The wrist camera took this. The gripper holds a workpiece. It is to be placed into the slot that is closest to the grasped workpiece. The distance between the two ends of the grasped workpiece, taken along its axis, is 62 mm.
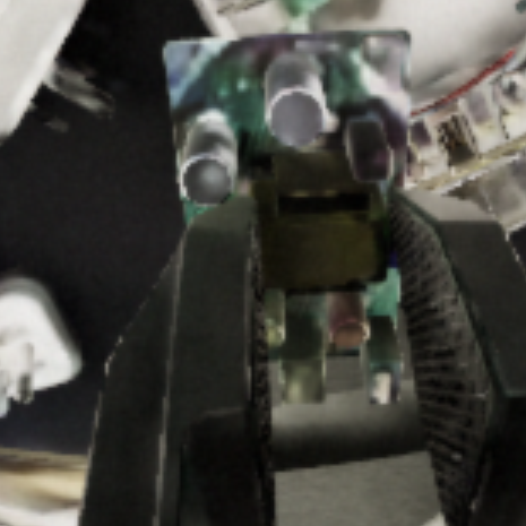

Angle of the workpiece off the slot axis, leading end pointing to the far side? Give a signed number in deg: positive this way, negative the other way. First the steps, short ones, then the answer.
If it were straight, the workpiece would be seen about 47° from end-on
It's seen about 44° from end-on
Its rear end leans 47 - 44 = 3° to the near side, so its leading end points to the far side
Answer: 3

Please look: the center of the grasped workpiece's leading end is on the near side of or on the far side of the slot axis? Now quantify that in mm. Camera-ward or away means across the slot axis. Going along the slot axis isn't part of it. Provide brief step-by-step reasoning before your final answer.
Leading end at (303, 382), slot at (332, 429)
Gap along the axis ≈ 9.4 mm
Pushed straight in, it lands at (311, 417)
Its miss has a component of 16.3 px to the far side
Scale that way ≈ 3.82 px/mm
Offset = 16.3 / 3.82 = 4.3 mm
Answer: Far side, 4.3 mm

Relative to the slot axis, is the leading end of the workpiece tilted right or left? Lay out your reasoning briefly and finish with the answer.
Leading end at (303, 382)
50 mm back along its center line: (294, 129)
If it were straight, that would be at (240, 127)
The difference has a component of 51.6 px right
At about 7.09 px/mm, that's 51.6 / 7.09 = 7.3 mm
Its rear end leans asin(7.3 / 50) = 8° that way, so its leading end points left
Answer: Left

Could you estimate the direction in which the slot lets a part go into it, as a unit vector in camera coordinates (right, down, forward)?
[0.19, 0.87, 0.45]

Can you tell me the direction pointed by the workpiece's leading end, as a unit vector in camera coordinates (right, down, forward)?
[0.04, 0.86, 0.51]

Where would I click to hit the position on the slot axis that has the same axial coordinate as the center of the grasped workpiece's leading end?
(324, 394)
